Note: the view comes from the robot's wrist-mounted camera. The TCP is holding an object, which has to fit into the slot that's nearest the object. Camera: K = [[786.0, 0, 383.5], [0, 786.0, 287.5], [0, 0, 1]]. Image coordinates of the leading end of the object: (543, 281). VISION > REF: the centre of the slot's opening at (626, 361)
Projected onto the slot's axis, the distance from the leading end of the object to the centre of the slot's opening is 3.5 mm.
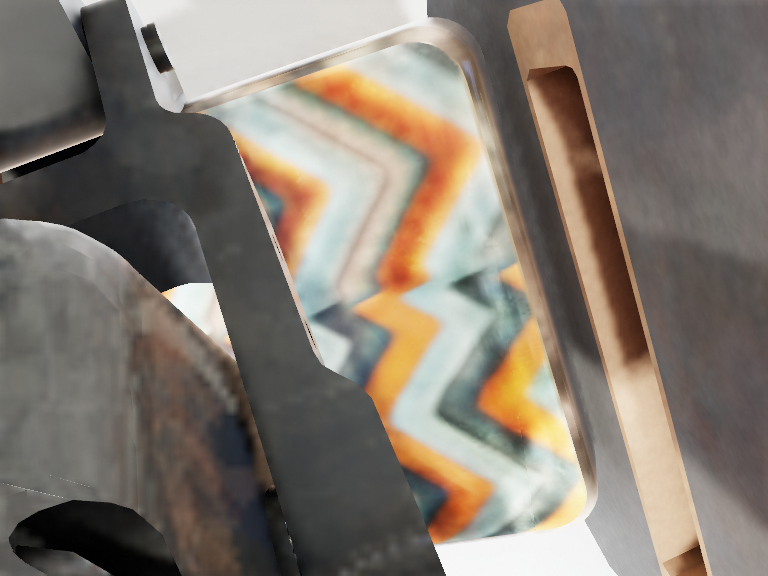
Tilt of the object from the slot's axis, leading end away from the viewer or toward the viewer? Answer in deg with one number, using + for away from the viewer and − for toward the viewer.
-24

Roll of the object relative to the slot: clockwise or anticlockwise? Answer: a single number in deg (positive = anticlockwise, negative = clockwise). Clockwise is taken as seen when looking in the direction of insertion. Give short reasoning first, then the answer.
Across its leading end, its midline runs from (471, 28) to (601, 486)
Matched to the slot, that would run from (472, 26) to (602, 492)
So it's rolled about 3° clockwise
=> -3

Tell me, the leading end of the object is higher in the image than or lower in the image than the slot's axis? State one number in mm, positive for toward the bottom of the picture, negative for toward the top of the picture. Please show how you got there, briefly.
Leading end at (543, 281), slot at (626, 361)
Gap along the axis ≈ 3.5 mm
Pushed straight in, it lands at (564, 272)
Its miss has a component of 106.1 px toward the top of the picture
Scale that way ≈ 7.13 px/mm
Offset = 106.1 / 7.13 = 14.9 mm
=> -14.9

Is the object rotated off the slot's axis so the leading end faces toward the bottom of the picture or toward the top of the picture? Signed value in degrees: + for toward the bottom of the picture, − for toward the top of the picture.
+11

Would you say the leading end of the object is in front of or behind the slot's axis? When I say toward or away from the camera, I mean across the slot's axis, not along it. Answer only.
behind

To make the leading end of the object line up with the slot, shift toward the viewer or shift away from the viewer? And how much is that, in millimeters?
7.6 mm toward
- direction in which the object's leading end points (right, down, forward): [0.93, -0.22, -0.30]
